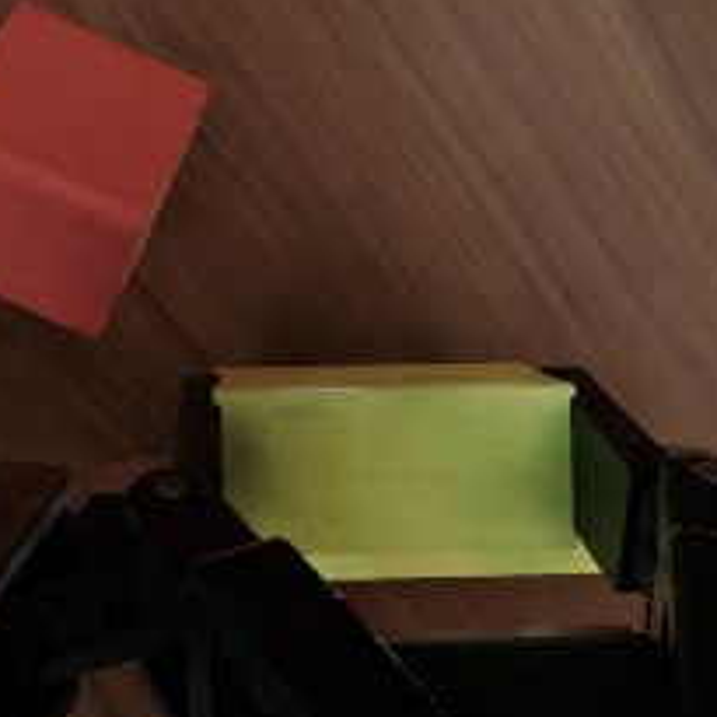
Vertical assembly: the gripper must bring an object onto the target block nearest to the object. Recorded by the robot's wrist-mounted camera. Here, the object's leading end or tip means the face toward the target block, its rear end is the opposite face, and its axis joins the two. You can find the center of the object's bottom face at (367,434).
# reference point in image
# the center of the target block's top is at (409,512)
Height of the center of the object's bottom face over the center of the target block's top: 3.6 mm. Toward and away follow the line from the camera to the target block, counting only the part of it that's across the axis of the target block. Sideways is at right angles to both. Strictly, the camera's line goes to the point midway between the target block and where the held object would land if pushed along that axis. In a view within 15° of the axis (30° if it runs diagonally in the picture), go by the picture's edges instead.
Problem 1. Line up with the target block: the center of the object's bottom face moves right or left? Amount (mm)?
right, 1.3 mm

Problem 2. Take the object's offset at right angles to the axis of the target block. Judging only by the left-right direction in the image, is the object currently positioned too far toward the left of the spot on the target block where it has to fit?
Yes

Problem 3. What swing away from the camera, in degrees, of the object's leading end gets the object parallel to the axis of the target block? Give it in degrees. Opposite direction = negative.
-6.7

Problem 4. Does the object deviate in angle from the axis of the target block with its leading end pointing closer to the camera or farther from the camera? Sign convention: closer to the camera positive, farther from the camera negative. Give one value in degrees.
-6.7

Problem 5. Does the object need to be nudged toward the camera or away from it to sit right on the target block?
Away from it

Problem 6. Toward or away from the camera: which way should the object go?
Away from the camera

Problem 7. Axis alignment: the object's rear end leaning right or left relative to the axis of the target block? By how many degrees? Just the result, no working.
right, 3.5 deg

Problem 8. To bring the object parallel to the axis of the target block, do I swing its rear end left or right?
left

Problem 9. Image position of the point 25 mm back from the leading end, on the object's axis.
(391,468)

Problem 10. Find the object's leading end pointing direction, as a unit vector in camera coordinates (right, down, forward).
[-0.02, -0.01, 1.00]

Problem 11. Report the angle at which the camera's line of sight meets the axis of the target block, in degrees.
27.2 deg

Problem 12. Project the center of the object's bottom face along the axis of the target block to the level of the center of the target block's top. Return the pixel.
(364,428)

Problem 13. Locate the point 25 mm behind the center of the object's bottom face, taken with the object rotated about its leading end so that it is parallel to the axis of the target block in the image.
(390,487)

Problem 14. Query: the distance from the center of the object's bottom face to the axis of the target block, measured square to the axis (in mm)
20.1 mm
